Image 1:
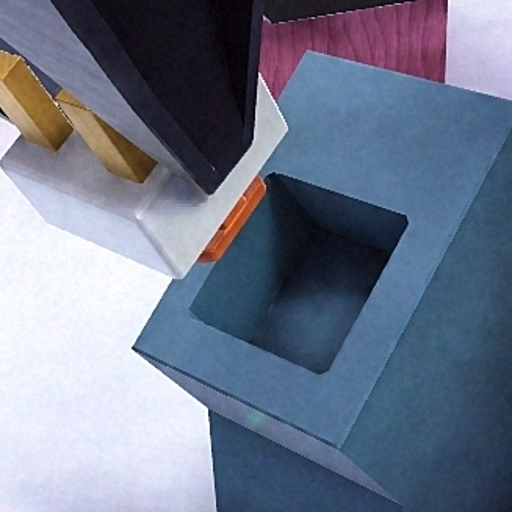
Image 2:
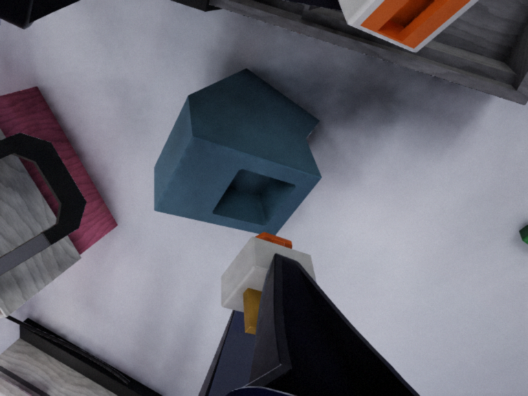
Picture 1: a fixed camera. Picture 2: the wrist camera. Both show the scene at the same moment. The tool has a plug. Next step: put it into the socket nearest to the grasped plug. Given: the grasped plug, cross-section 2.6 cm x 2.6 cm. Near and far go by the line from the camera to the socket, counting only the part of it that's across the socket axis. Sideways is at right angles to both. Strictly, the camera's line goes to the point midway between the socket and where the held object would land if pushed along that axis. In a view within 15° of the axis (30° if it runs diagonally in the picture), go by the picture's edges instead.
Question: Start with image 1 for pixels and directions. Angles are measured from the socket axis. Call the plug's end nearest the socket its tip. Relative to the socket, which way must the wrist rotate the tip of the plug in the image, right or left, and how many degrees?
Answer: Right, 6.8 degrees
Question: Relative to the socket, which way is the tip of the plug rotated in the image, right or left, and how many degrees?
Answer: Left, 6.8 degrees
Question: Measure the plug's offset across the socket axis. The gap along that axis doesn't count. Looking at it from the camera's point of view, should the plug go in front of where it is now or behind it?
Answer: front
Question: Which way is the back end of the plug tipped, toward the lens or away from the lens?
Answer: Away from the lens
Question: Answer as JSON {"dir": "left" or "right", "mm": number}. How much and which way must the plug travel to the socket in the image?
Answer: {"dir": "right", "mm": 5.4}
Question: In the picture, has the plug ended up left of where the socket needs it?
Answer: Yes
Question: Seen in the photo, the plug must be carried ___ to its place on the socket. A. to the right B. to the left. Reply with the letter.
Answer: A
